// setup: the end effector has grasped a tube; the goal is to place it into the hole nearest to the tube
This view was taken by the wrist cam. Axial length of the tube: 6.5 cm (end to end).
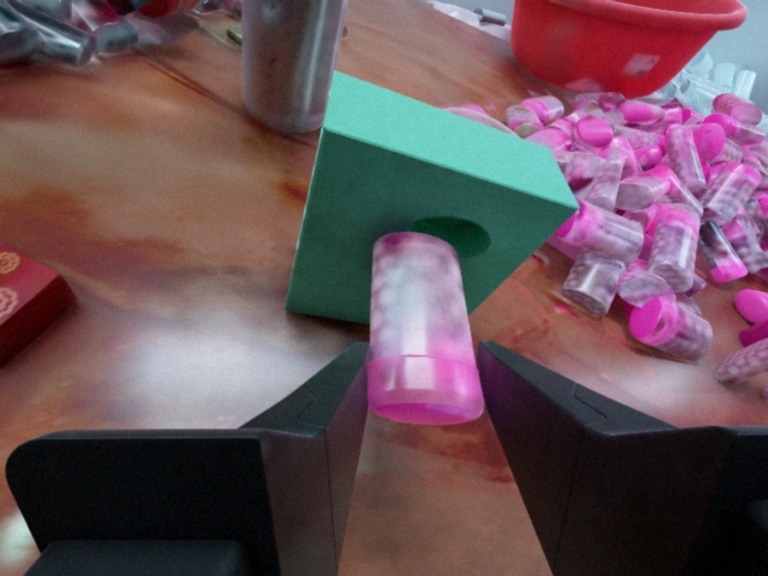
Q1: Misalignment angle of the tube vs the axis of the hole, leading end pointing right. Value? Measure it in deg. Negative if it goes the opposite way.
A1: 1
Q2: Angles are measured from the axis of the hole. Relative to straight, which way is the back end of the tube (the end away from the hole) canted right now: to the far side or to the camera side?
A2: Far side
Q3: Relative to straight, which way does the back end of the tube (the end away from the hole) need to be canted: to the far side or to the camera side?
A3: Camera side
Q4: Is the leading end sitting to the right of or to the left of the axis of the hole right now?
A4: left
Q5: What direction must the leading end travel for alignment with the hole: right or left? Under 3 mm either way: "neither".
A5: right
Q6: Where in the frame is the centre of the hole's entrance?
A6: (450, 237)
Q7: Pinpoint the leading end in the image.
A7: (417, 249)
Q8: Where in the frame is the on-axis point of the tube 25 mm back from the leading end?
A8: (421, 302)
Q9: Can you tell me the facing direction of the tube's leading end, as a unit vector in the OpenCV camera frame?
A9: [0.01, -0.82, 0.57]
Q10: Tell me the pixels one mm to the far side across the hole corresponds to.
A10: 1.7
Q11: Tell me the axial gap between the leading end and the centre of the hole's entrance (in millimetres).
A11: 5.0
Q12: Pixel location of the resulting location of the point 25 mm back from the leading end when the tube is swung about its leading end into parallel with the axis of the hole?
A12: (422, 301)
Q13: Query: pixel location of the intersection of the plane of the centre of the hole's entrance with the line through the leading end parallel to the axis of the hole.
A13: (416, 240)
